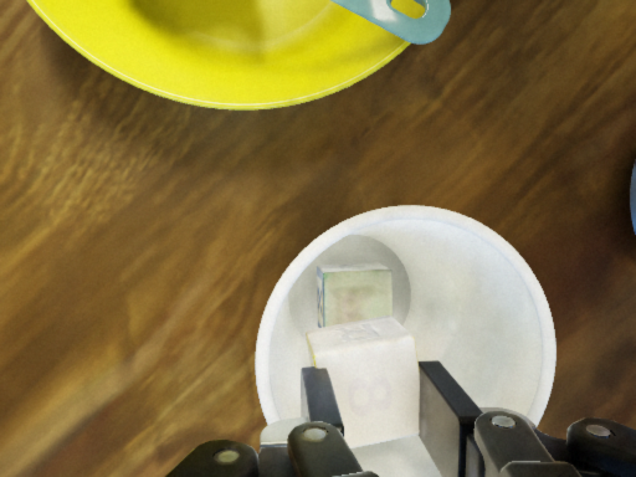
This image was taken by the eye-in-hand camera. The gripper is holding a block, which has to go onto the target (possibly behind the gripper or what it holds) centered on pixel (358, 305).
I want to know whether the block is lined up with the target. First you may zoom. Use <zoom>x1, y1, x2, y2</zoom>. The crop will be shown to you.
<zoom>180, 230, 400, 450</zoom>
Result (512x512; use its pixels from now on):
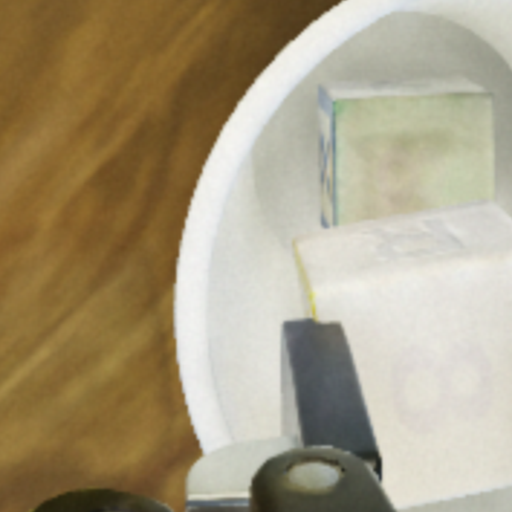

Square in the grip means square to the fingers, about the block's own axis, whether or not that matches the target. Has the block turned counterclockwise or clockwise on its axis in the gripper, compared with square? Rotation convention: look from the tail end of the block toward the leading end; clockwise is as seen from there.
counterclockwise
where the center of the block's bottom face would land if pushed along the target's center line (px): (358, 228)

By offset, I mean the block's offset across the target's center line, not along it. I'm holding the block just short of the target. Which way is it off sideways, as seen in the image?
Left.

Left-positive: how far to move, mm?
-10.5 mm

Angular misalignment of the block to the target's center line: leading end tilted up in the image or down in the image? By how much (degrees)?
up, 1°
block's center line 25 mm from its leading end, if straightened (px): (441, 372)

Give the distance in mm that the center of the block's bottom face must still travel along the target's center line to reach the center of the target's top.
Can't tell exactly when looking along the axis: roughly 34 to 60 mm. A side view would settle it.

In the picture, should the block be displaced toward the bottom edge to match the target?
No

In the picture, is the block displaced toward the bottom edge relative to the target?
Yes
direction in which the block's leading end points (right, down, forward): [-0.10, -0.09, 0.99]

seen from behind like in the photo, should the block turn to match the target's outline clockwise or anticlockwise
clockwise

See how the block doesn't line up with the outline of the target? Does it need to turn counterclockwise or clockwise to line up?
clockwise
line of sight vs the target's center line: 15°
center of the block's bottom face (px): (407, 313)
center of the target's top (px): (416, 176)
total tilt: 1°
